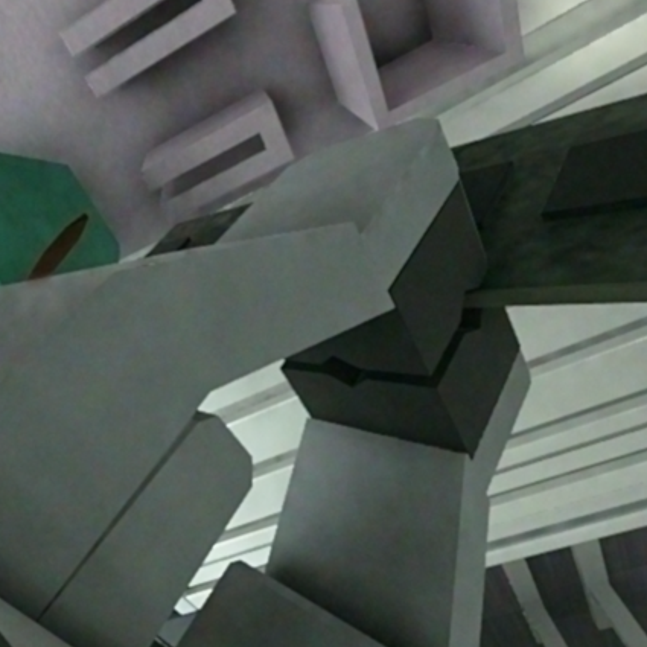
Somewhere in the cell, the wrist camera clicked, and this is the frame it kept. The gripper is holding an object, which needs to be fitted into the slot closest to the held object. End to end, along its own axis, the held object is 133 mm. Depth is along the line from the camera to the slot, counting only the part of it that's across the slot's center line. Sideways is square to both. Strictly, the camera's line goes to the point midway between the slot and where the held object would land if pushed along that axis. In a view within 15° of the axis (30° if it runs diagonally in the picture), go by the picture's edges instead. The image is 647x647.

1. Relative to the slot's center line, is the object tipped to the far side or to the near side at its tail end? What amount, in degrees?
near side, 26 degrees
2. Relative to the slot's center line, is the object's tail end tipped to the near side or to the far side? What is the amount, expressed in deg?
near side, 26 degrees
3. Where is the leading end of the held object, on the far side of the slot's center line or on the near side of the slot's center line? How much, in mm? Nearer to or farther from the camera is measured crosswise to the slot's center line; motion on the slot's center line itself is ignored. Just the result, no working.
far side, 1.0 mm
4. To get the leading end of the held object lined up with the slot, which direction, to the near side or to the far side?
near side
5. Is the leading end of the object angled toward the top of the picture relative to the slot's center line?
yes
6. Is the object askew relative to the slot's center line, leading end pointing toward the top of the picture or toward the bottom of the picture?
up
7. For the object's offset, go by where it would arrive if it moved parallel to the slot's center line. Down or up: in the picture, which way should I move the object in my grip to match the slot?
up
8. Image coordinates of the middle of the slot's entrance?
(60, 247)
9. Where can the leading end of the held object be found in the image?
(137, 267)
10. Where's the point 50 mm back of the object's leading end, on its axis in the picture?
(322, 235)
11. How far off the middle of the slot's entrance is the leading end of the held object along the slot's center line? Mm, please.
16.9 mm
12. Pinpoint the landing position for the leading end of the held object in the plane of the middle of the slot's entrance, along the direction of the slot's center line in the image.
(81, 288)
